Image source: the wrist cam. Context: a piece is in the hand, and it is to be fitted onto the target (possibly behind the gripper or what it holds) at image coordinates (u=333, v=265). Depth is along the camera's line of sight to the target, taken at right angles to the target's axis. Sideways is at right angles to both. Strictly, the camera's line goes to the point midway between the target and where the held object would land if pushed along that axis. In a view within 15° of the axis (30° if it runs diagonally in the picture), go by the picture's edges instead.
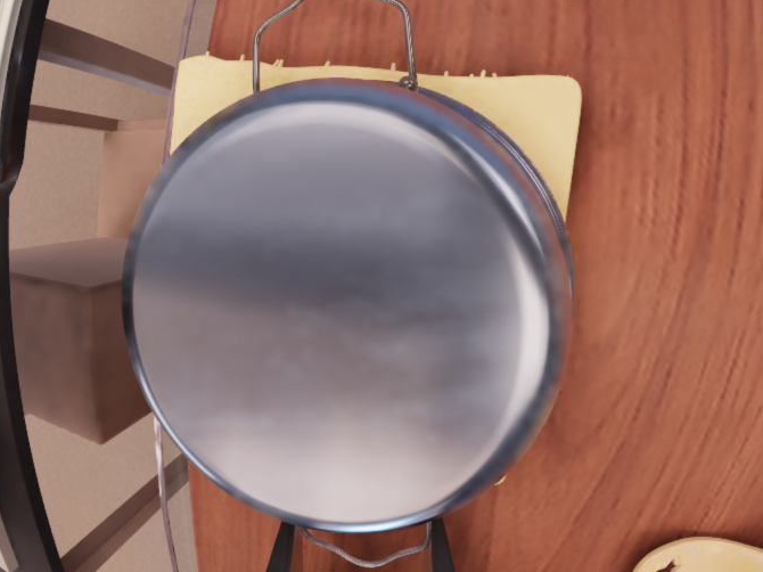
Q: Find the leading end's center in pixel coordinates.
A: (353, 300)
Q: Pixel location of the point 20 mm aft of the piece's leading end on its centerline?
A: (327, 321)
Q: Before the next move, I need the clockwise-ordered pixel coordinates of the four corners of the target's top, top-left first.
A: (177, 57), (582, 83), (503, 491), (157, 410)
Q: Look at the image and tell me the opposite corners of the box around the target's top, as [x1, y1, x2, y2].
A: [157, 57, 582, 491]
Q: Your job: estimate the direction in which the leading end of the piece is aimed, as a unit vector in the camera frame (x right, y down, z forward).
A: [0.21, -0.23, 0.95]
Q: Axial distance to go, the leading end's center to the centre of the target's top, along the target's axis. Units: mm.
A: 3.9 mm
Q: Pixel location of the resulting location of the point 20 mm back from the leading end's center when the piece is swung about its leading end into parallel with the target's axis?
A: (329, 319)
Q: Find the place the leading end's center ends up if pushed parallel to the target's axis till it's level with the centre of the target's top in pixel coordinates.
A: (357, 297)
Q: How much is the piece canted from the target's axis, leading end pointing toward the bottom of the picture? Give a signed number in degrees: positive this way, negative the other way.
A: -0.6
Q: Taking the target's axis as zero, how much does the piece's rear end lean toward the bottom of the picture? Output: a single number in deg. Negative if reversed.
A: 0.6
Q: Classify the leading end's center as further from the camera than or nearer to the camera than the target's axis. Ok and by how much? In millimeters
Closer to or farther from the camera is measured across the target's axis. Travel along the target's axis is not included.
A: 1.4 mm nearer
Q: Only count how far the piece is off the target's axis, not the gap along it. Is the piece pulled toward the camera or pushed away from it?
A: pulled
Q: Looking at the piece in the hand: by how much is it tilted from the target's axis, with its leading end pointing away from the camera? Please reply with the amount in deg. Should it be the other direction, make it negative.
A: -1.4
